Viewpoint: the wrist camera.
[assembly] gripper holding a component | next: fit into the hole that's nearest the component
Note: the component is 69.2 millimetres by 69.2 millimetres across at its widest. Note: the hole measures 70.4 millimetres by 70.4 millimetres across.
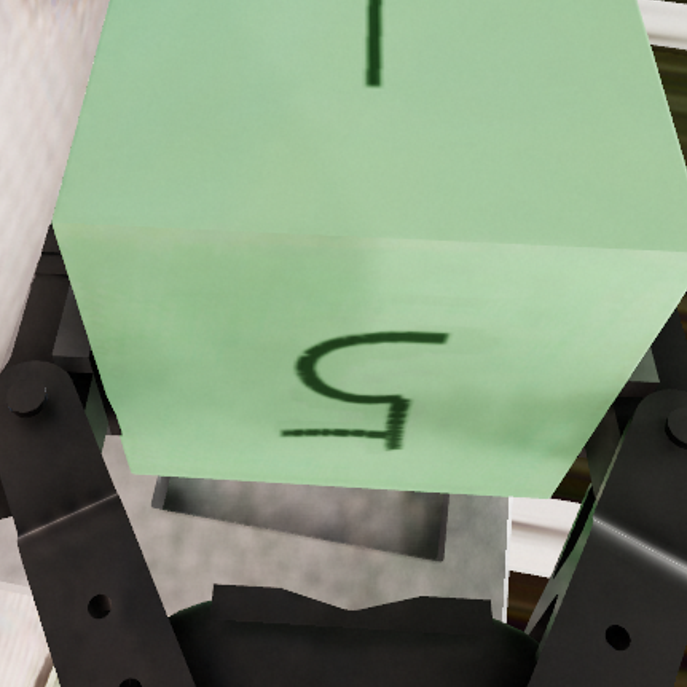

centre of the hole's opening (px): (316, 393)
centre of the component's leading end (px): (340, 310)
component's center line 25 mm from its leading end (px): (349, 230)
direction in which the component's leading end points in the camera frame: [0.01, 0.61, 0.79]
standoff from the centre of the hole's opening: 65.8 mm
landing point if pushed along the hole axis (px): (334, 419)
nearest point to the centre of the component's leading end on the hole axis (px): (316, 277)

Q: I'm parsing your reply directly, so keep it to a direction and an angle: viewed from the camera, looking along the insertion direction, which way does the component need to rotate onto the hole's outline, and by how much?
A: clockwise 7°

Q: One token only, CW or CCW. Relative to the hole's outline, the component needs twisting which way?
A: CW

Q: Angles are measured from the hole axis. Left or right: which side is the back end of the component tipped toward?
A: Right

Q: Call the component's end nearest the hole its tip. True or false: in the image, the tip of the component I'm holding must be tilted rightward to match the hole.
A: True

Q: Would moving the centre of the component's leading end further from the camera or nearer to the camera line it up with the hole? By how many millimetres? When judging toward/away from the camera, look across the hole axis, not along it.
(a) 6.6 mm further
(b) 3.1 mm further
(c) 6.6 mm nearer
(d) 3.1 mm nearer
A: a

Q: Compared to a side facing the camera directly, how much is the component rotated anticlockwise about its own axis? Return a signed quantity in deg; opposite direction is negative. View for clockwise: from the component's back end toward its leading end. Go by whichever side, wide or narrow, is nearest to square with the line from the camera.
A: 5

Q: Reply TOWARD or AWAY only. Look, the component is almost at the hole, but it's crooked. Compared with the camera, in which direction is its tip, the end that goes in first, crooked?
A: TOWARD

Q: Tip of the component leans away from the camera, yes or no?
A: No
